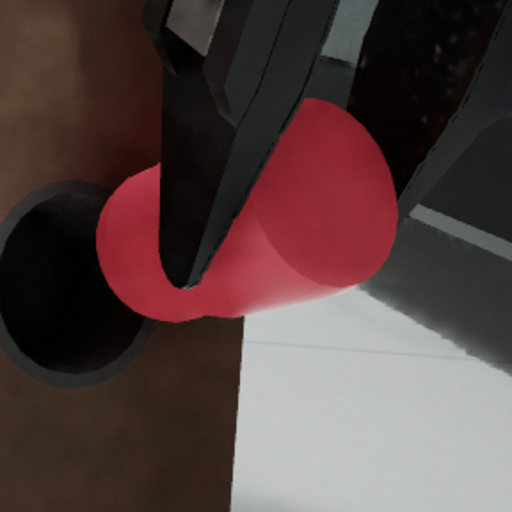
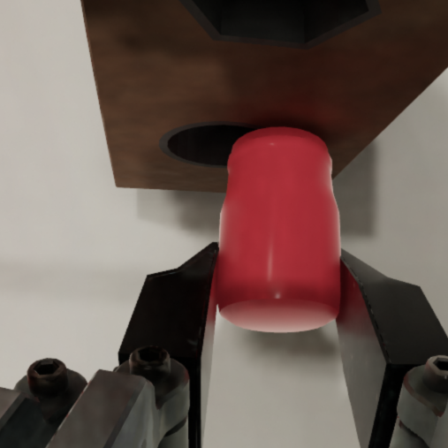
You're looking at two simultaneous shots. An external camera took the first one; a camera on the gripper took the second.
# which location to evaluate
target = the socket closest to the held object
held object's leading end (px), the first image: [157, 248]
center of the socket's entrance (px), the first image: [76, 283]
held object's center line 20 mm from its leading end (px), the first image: [231, 222]
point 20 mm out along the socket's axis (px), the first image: [147, 285]
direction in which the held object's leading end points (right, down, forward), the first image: [-0.48, 0.26, 0.84]
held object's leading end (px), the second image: [279, 153]
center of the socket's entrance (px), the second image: [224, 147]
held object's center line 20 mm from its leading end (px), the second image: [279, 228]
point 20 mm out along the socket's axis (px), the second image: [222, 223]
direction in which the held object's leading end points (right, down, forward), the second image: [0.03, -0.94, 0.33]
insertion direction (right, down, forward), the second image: [0.02, -0.99, 0.15]
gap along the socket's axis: 3.3 mm
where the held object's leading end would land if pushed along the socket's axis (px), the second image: [279, 140]
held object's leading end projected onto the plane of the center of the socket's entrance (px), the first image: [146, 248]
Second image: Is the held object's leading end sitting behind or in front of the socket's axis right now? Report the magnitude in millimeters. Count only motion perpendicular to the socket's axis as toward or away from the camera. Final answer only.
5.0 mm in front
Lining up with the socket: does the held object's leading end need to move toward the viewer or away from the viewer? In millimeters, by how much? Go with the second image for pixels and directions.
5.0 mm away
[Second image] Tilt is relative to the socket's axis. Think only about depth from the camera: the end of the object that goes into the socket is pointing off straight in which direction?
Away from the camera
